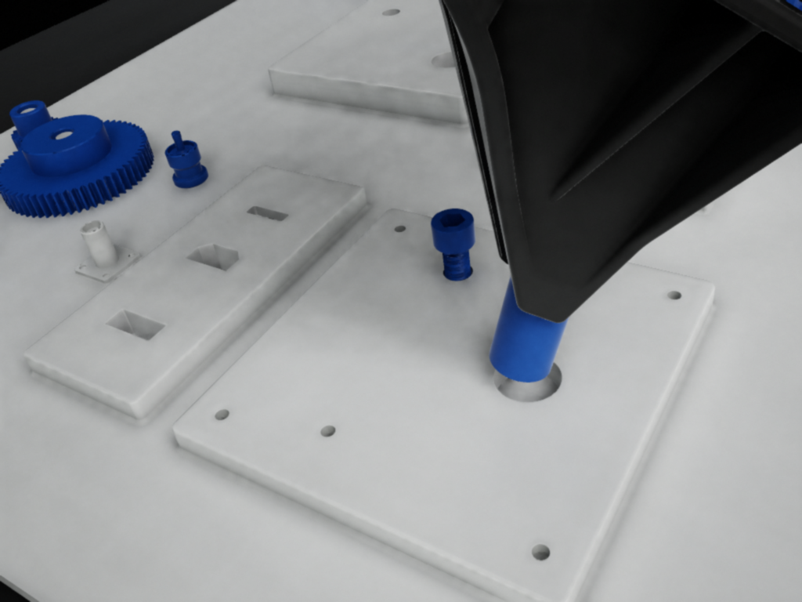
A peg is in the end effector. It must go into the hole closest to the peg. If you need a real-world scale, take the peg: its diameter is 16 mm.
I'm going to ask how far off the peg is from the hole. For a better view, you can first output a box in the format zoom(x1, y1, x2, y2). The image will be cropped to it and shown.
zoom(460, 260, 630, 430)
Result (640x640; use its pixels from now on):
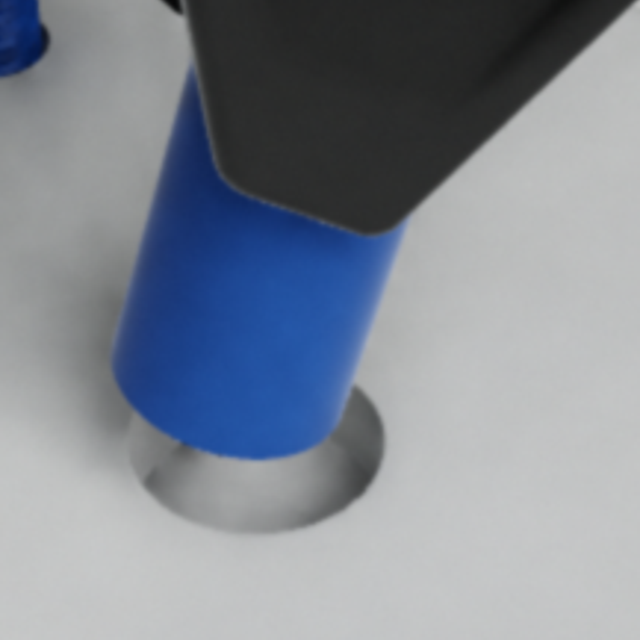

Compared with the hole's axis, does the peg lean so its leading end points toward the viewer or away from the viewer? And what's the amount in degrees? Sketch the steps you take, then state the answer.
If it were straight, the peg would be seen about 46° from end-on
It's seen about 49° from end-on
Its upper end leans 49 - 46 = 3° away from the viewer, so its leading end points toward the viewer
So: 3° toward

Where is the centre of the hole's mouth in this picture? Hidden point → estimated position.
(255, 438)

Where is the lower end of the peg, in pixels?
(225, 380)

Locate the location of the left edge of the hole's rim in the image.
(128, 442)

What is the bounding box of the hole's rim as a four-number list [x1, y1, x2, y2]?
[128, 351, 382, 530]

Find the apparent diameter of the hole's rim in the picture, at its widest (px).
254

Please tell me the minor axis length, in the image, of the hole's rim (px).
179

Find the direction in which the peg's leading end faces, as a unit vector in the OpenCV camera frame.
[-0.13, 0.77, 0.62]

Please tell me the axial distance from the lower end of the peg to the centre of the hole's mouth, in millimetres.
5.4

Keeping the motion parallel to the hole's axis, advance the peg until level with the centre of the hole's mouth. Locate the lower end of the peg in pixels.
(228, 436)

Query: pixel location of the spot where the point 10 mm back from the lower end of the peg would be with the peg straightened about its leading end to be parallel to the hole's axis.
(220, 271)
